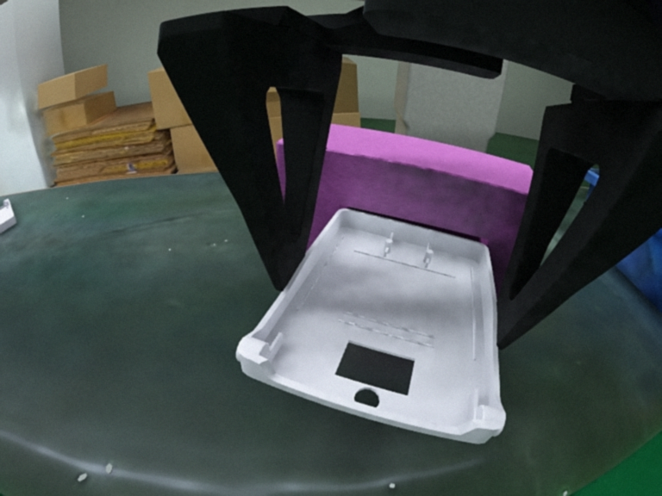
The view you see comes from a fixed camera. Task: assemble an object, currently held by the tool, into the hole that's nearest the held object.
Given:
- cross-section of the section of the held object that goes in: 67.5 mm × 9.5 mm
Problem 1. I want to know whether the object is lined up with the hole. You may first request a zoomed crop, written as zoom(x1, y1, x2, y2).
zoom(230, 186, 540, 496)
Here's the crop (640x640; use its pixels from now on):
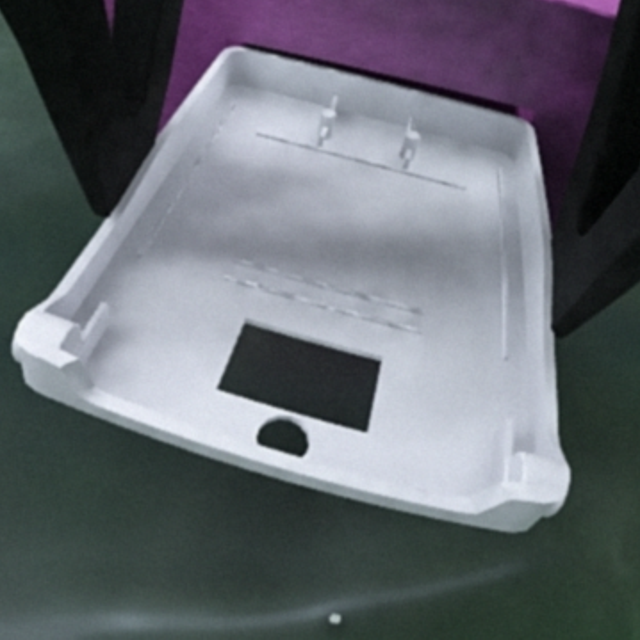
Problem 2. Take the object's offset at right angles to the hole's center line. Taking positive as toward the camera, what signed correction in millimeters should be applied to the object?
+1 mm
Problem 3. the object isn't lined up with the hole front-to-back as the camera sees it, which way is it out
back, away from the camera
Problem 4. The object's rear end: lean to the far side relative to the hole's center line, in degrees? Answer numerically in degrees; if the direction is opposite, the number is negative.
-4
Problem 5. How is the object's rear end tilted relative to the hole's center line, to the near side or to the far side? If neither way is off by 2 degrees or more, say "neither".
Near side
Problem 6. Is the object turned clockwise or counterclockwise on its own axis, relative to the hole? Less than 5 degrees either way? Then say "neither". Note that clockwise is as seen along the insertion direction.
neither
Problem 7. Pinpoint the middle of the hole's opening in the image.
[376, 93]
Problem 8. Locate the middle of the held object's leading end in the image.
[376, 99]
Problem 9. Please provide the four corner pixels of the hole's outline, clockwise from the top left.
[225, 38], [535, 111], [520, 149], [222, 78]
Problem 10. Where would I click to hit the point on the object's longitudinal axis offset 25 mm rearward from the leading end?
[361, 162]
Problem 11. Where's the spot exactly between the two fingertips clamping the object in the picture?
[337, 258]
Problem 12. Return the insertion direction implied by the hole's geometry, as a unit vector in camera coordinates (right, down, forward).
[0.33, -0.55, 0.77]
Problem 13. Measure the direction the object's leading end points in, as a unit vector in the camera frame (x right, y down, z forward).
[0.32, -0.50, 0.81]
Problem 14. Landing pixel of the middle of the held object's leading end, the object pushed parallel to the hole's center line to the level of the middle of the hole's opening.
[376, 96]
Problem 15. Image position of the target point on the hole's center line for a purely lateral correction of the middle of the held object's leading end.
[375, 95]
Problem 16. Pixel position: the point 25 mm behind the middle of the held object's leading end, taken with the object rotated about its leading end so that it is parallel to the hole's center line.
[359, 169]
